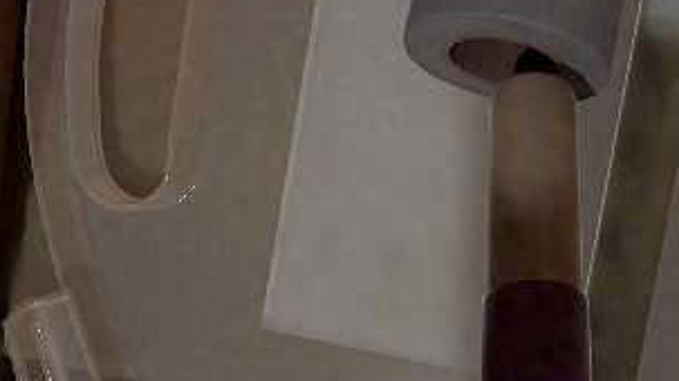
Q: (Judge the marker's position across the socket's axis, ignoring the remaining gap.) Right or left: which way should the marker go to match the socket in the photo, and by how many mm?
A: Left, 3.9 mm
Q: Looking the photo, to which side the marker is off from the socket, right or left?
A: Right
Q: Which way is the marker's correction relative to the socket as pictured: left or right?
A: Left
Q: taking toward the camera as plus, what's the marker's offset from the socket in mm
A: +2.5 mm
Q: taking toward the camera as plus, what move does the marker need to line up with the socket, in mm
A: -2.5 mm
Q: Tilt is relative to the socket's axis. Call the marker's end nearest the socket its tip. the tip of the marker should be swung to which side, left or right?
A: right
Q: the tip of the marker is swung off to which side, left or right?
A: left
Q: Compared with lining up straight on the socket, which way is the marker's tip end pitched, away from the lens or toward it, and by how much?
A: Away from the lens, 16°
